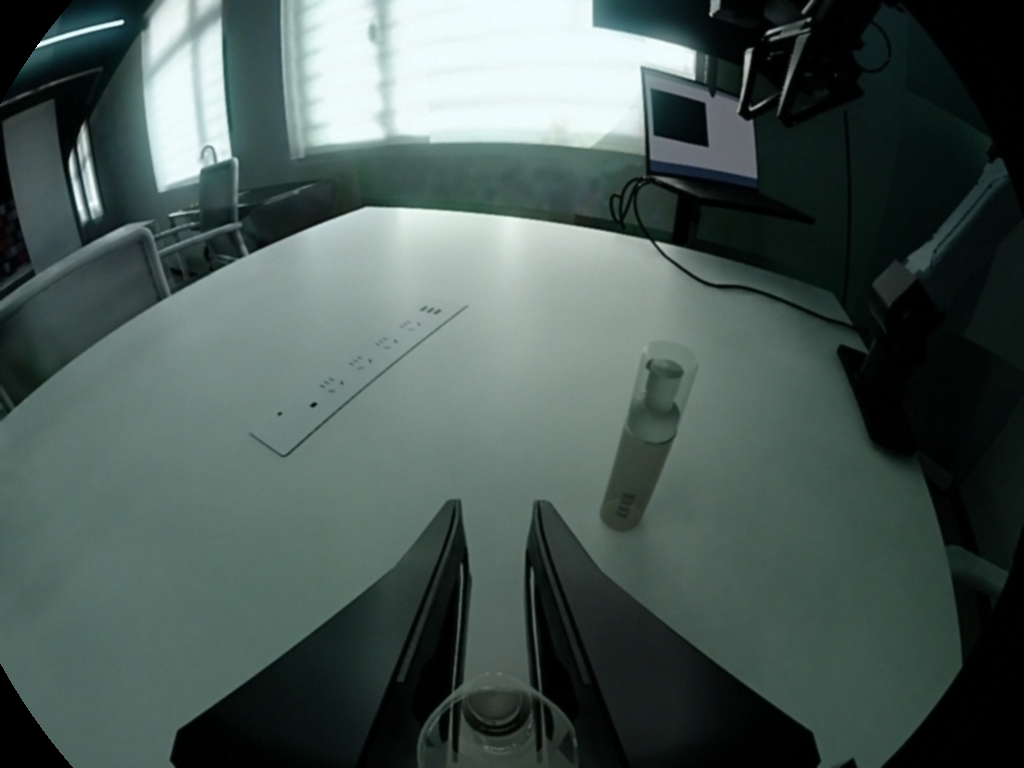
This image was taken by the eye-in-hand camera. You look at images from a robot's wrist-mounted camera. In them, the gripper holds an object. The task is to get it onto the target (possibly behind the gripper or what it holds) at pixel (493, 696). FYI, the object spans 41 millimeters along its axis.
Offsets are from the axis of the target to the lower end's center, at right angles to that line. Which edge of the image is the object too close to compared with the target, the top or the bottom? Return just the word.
bottom
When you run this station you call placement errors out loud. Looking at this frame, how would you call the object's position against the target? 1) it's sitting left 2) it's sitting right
2
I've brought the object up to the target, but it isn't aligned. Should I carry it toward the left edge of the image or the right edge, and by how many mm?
The left edge, 1 mm
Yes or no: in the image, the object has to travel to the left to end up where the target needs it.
Yes
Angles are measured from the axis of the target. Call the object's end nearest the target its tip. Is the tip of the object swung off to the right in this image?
No.
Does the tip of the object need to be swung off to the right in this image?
Yes.
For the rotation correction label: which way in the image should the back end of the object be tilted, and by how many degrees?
Left, 2°
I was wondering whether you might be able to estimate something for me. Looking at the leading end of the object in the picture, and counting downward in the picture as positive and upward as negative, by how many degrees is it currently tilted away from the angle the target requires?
-14°
